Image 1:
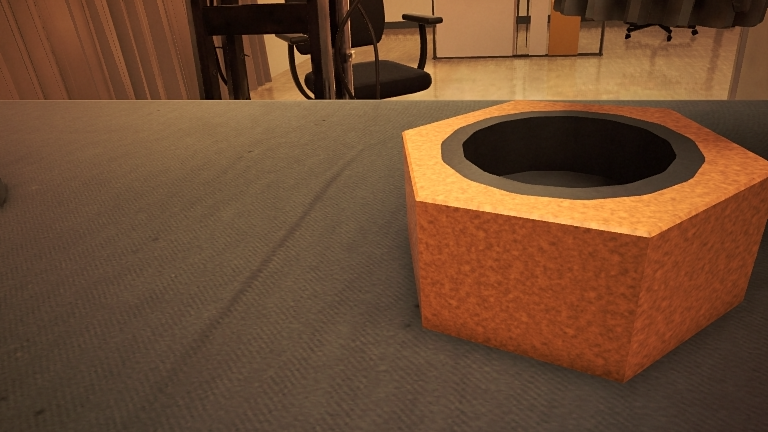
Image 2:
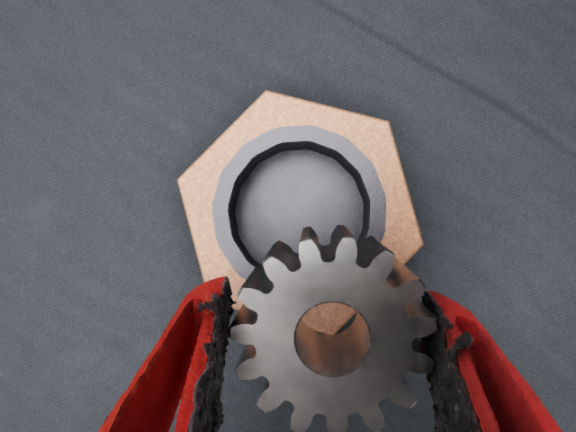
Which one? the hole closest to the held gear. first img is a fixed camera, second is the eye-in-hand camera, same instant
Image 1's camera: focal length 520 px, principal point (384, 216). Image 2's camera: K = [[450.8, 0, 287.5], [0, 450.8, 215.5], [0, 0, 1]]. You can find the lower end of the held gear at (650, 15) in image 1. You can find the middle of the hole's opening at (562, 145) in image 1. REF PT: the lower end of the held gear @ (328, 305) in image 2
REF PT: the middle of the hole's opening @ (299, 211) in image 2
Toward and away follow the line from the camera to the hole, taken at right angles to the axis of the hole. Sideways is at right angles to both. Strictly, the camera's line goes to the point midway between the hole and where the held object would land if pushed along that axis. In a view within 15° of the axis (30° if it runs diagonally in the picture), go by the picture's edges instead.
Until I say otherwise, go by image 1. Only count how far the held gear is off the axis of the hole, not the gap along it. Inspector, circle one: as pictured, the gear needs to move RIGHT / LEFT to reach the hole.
Left
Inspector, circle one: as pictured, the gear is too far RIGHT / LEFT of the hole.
Right
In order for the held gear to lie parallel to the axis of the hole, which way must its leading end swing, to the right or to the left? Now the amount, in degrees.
5.1° right
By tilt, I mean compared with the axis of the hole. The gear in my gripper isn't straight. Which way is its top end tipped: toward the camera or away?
Away from the camera.
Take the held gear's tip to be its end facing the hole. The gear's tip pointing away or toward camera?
toward
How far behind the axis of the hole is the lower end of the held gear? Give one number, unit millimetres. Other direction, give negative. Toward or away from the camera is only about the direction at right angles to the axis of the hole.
21.8
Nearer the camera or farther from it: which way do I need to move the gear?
Nearer the camera.
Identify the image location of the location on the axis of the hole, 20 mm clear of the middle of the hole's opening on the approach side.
(570, 53)
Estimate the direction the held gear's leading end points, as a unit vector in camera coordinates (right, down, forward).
[-0.02, 0.89, 0.46]
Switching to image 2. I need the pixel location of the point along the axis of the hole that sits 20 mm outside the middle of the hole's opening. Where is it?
(298, 208)
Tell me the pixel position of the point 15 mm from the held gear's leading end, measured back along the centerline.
(330, 323)
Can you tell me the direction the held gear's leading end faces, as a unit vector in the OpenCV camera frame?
[0.06, -0.06, 1.00]
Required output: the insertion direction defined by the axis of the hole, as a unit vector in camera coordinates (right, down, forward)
[0.03, 0.03, 1.00]
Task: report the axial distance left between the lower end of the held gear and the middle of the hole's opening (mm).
24.0
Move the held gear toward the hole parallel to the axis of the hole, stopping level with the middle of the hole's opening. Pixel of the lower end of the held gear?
(323, 292)
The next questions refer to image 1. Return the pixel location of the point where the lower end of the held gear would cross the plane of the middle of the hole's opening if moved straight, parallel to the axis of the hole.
(635, 119)
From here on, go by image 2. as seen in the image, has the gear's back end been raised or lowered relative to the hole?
it's been lowered.
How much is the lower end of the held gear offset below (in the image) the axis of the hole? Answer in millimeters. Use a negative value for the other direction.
25.3
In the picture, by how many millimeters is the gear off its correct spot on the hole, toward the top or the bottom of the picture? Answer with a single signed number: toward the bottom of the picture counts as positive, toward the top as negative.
+25.3 mm
